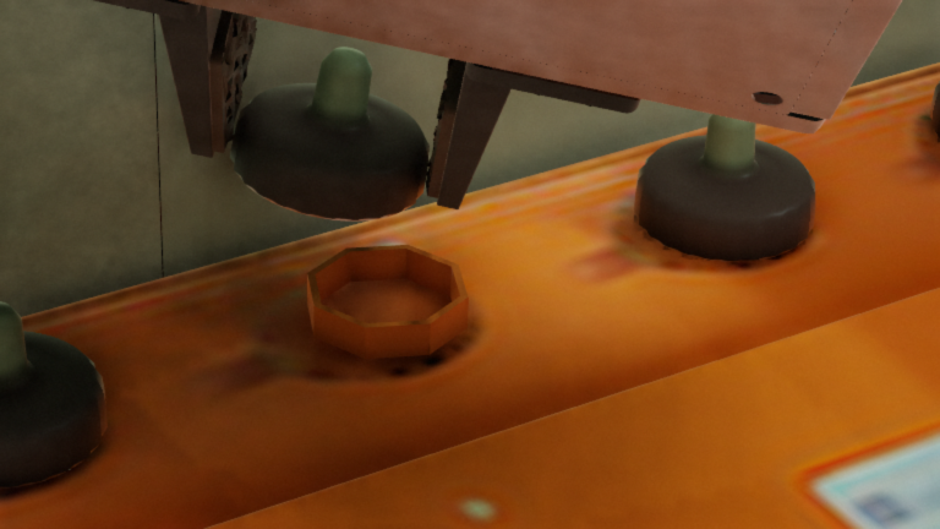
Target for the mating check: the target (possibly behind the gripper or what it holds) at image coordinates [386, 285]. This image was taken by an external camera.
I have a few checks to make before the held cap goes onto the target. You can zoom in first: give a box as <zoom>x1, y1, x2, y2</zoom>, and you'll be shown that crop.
<zoom>60, 0, 560, 500</zoom>
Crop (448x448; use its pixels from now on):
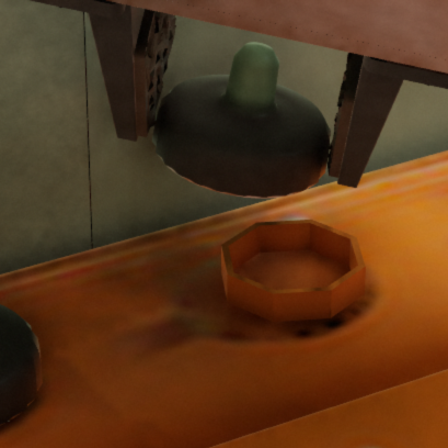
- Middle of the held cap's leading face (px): [238, 156]
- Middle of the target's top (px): [292, 255]
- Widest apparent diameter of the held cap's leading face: 176 px
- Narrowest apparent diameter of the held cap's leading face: 81 px
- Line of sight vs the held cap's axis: 63°
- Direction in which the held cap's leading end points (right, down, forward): [-0.19, 0.86, 0.48]
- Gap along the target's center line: 19.0 mm
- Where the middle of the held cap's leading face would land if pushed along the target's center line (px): [238, 236]
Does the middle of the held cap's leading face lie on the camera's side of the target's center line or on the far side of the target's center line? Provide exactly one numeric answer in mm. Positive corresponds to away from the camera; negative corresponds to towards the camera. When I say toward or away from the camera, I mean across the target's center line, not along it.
+7.4
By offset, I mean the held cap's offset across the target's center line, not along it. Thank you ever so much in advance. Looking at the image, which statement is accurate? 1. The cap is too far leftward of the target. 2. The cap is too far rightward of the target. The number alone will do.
1
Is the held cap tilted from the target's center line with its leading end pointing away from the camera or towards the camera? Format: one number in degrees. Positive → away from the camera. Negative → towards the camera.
-1
